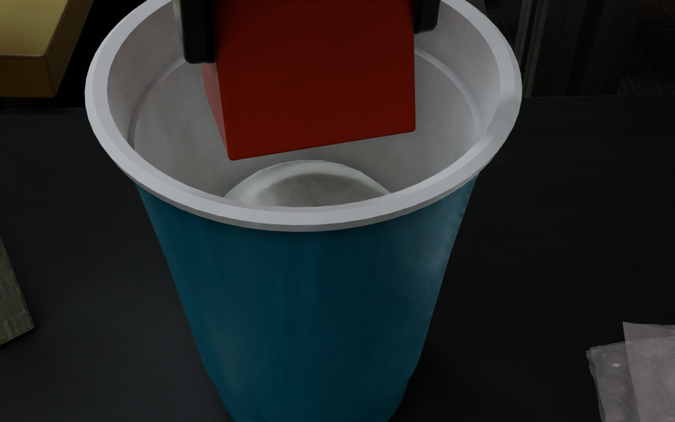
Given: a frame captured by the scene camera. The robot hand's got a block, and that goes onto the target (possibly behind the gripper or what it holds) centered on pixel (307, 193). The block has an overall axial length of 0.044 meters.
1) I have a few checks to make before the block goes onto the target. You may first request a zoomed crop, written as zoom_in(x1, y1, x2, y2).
zoom_in(100, 0, 480, 380)
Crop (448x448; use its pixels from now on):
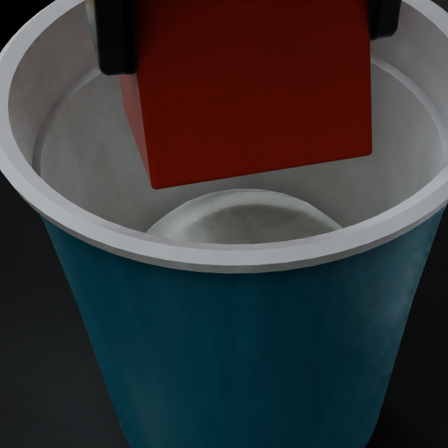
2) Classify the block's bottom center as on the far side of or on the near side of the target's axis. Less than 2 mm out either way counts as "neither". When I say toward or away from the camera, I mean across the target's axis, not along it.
neither
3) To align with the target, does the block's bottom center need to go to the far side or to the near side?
near side
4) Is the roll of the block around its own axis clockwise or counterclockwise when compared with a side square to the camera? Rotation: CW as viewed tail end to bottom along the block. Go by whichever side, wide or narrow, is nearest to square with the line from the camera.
counterclockwise
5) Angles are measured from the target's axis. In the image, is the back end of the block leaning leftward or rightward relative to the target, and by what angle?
Leftward, 3°
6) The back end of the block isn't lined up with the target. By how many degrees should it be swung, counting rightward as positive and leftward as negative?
+3°
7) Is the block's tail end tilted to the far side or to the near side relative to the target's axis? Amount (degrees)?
17 degrees to the far side
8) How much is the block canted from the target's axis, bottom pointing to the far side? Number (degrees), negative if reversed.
-17
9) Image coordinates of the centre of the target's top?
[244, 227]
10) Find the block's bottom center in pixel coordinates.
[240, 132]
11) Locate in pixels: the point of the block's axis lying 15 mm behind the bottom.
[235, 64]
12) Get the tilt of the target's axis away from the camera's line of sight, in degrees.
46
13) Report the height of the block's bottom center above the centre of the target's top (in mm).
26.2
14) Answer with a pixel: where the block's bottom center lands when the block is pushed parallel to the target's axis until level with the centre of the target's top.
[243, 223]
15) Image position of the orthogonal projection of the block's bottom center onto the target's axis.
[242, 137]
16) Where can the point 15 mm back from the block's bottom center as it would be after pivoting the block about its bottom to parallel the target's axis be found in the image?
[239, 74]
